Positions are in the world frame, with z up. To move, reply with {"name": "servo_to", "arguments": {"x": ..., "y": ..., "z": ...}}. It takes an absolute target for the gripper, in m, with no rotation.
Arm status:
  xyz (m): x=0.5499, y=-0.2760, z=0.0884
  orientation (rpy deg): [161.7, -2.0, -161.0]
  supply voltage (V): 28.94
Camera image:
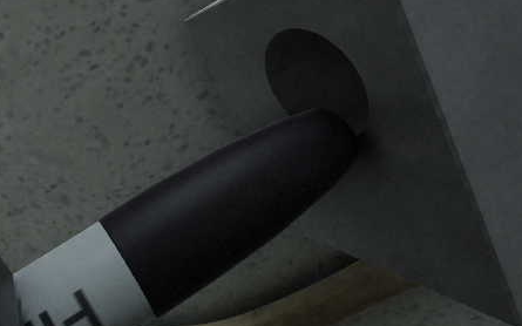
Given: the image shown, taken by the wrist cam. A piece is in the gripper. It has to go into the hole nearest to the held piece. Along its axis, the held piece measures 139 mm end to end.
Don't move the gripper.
{"name": "servo_to", "arguments": {"x": 0.5499, "y": -0.2760, "z": 0.0884}}
